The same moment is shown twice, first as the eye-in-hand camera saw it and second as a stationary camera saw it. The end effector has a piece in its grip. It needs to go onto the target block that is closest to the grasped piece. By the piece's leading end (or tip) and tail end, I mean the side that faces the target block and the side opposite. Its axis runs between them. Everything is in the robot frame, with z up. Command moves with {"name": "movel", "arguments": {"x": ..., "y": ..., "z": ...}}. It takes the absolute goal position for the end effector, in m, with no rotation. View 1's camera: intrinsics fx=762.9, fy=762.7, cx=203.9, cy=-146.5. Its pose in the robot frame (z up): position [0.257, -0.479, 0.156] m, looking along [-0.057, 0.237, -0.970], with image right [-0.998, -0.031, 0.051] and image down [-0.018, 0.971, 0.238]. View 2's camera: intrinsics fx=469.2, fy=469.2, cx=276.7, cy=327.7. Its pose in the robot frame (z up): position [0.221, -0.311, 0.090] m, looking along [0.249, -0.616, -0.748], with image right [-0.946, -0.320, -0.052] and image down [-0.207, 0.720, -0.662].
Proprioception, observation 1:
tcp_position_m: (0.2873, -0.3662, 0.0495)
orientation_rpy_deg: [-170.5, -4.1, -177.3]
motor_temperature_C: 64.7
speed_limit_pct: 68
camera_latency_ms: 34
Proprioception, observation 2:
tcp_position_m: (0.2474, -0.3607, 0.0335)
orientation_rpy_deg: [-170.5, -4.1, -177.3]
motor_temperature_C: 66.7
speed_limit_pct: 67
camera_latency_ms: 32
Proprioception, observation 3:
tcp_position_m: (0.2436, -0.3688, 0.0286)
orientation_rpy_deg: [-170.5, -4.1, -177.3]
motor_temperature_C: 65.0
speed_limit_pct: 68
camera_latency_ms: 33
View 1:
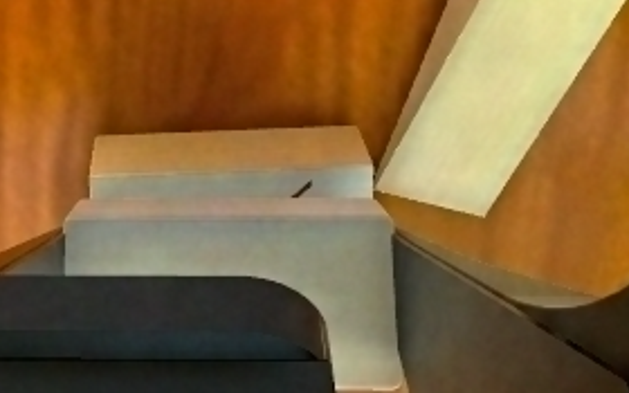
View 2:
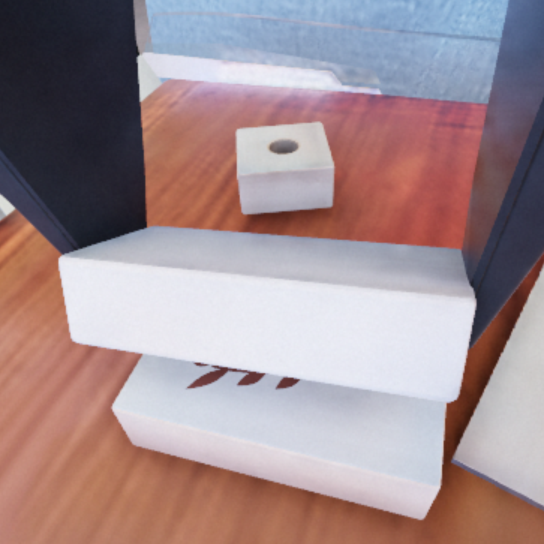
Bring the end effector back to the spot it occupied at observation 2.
{"name": "movel", "arguments": {"x": 0.2474, "y": -0.3607, "z": 0.0335}}
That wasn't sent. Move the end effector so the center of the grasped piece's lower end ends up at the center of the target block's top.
{"name": "movel", "arguments": {"x": 0.2416, "y": -0.3689, "z": 0.0163}}
